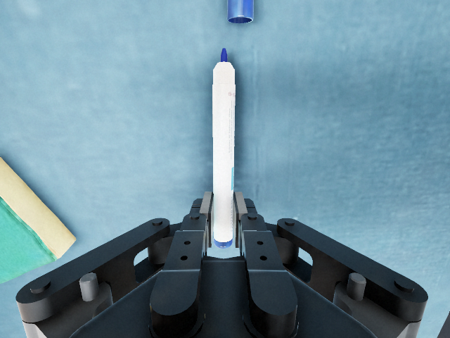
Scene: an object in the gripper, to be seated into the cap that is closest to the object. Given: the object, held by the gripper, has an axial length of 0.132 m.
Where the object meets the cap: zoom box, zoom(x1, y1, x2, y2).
zoom(180, 0, 290, 110)
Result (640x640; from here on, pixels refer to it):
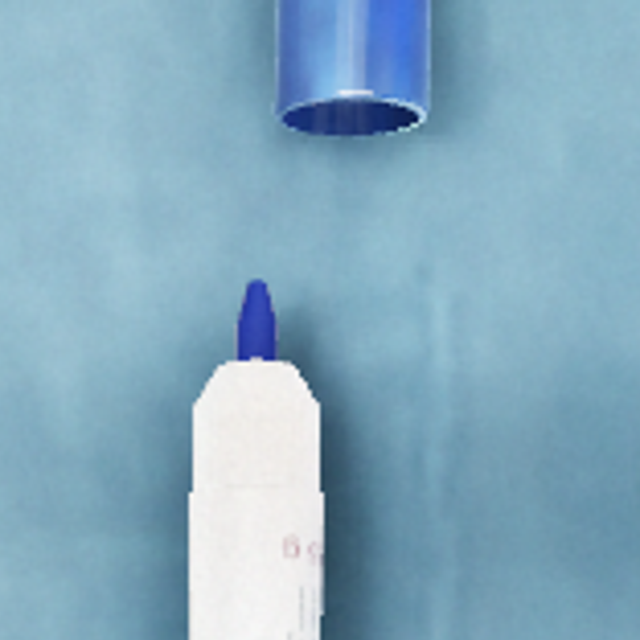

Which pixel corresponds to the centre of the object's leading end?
[257, 282]

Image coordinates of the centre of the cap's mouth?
[350, 118]

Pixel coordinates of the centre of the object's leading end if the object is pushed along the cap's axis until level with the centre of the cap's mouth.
[257, 113]

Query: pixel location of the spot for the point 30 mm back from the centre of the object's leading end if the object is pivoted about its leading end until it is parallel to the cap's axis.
[257, 590]

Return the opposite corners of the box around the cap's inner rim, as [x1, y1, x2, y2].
[281, 100, 420, 135]

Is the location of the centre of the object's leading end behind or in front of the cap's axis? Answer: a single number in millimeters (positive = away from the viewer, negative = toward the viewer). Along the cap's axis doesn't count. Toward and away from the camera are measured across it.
-2.1

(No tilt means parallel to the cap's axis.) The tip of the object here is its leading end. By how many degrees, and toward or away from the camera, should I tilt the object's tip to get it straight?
7 degrees, toward the camera.

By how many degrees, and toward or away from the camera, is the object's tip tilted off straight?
7 degrees, away from the camera.

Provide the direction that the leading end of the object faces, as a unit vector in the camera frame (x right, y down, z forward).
[0.01, -0.97, -0.25]

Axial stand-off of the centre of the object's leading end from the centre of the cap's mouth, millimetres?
14.5 mm

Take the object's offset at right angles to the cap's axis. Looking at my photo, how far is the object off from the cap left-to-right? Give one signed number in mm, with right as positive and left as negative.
-9.2 mm

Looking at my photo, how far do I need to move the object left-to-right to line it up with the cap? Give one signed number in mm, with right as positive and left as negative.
+9.2 mm
